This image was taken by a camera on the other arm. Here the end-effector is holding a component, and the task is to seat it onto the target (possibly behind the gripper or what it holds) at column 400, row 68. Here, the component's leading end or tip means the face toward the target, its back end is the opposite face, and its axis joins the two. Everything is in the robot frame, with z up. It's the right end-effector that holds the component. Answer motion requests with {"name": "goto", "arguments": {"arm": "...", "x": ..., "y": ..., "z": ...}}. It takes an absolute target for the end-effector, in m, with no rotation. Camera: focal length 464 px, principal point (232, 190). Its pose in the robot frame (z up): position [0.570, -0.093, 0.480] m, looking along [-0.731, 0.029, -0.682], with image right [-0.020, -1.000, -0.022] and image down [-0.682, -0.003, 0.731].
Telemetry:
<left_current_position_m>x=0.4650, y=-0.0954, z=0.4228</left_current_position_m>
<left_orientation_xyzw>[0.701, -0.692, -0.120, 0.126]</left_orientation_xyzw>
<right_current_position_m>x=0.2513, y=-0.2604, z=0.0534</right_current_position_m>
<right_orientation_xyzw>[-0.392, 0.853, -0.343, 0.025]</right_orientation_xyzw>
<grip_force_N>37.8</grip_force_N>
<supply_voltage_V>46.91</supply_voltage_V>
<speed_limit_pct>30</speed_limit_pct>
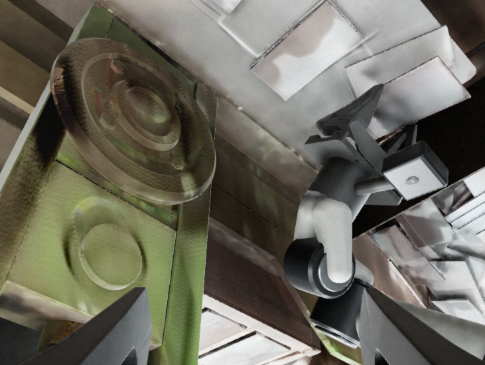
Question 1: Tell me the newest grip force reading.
37.8 N
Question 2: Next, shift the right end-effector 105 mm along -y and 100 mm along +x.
{"name": "goto", "arguments": {"arm": "right", "x": 0.3513, "y": -0.3654, "z": 0.0534}}
